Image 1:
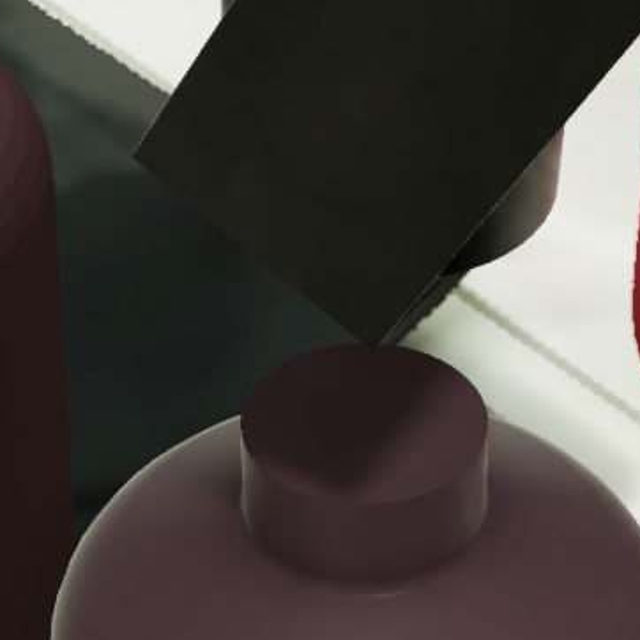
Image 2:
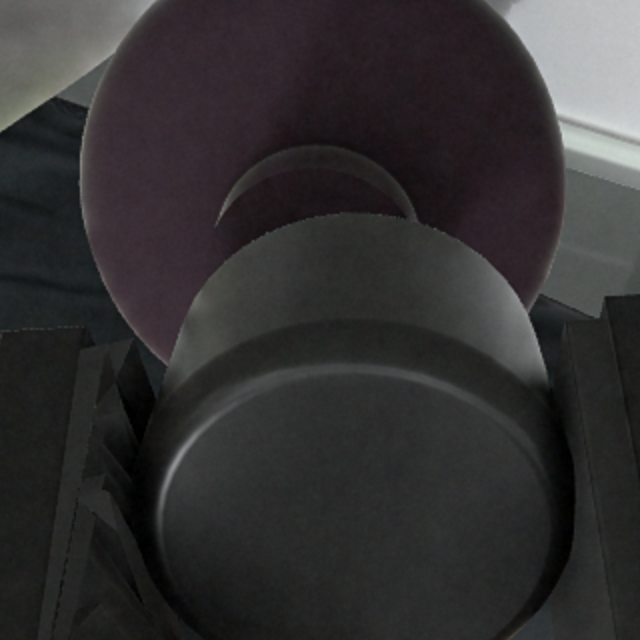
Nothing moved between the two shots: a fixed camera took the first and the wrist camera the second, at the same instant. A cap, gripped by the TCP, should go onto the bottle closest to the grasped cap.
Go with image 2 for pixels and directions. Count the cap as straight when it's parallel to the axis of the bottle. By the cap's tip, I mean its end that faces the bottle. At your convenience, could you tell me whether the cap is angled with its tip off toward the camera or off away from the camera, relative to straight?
Toward
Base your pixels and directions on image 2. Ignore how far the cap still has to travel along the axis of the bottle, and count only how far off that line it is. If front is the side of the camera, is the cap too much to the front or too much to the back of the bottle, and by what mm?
Too much to the front, 0.7 mm.
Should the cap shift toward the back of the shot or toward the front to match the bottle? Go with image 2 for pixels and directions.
Toward the back
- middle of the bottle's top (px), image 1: (364, 420)
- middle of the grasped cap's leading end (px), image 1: (388, 173)
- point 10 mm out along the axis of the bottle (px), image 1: (365, 346)
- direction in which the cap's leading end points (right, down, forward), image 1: [-0.08, 0.75, 0.65]
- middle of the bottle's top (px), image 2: (315, 278)
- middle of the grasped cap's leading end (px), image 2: (356, 385)
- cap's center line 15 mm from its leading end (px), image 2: (354, 477)
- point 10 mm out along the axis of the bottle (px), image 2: (311, 311)
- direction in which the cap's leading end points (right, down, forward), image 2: [0.02, -0.53, 0.85]
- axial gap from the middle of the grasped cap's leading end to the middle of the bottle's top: 28.8 mm
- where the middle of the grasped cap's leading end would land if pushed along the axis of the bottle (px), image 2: (358, 276)
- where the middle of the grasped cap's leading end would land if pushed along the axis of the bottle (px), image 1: (386, 391)
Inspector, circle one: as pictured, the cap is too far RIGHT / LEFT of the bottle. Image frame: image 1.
Right
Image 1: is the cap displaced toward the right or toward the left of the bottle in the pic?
toward the right
